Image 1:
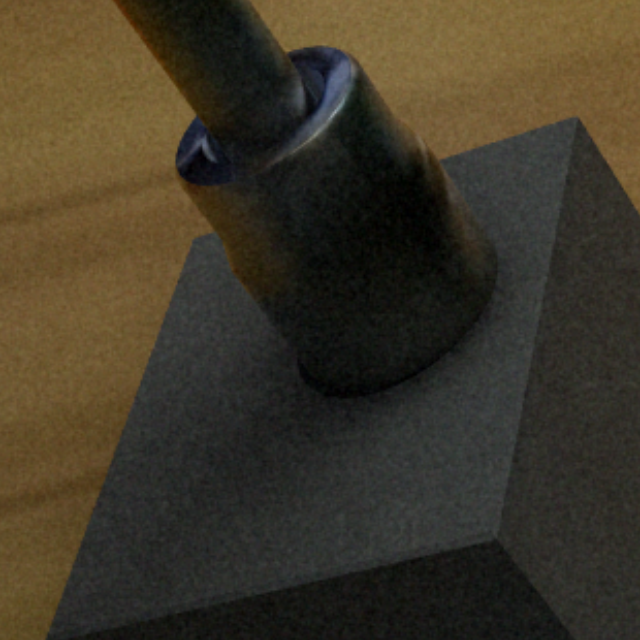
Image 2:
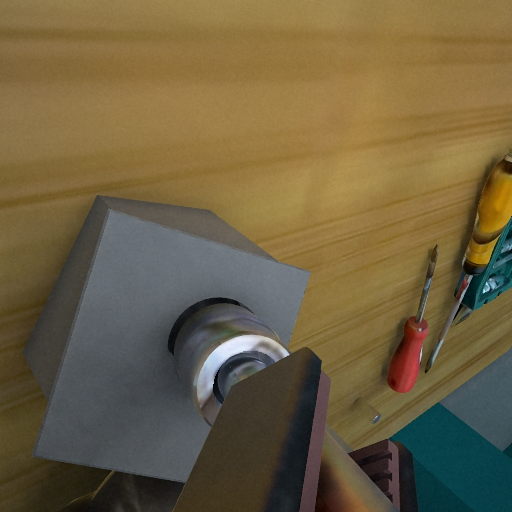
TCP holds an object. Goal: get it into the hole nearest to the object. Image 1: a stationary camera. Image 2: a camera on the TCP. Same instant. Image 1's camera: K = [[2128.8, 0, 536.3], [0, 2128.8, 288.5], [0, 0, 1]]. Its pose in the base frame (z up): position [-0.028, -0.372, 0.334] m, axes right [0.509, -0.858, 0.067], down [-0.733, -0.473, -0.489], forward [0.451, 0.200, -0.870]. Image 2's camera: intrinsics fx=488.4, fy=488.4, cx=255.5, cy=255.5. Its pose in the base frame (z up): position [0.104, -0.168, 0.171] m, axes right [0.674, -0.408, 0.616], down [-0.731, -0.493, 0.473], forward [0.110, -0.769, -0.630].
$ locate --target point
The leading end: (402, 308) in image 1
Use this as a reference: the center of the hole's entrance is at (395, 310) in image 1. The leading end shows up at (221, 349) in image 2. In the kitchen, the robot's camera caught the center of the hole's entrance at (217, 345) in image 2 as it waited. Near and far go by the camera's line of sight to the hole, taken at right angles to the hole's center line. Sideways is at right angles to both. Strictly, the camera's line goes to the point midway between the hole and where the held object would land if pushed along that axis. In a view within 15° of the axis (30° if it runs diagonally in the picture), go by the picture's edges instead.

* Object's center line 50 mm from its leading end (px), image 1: (202, 30)
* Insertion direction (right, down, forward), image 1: [0.46, 0.68, 0.57]
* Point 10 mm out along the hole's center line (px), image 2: (222, 354)
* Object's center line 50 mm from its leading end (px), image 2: (263, 406)
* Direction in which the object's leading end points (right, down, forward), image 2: [-0.26, -0.07, 0.96]
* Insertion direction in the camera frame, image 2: [-0.25, -0.08, 0.97]
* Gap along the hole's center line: 0.6 mm
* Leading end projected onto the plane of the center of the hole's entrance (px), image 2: (221, 349)
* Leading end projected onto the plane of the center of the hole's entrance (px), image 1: (404, 311)
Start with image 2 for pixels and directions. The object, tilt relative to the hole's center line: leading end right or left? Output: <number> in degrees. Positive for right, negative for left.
-1
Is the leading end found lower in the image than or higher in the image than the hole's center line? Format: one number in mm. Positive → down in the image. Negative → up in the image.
1.3
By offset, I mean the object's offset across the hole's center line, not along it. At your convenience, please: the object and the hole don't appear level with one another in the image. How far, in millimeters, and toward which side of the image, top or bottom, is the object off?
Toward the bottom, 1.3 mm
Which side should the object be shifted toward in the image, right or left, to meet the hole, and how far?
Left, 1.3 mm
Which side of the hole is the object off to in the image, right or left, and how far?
Right, 1.3 mm
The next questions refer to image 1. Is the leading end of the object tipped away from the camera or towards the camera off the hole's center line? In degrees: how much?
Towards, 1 deg
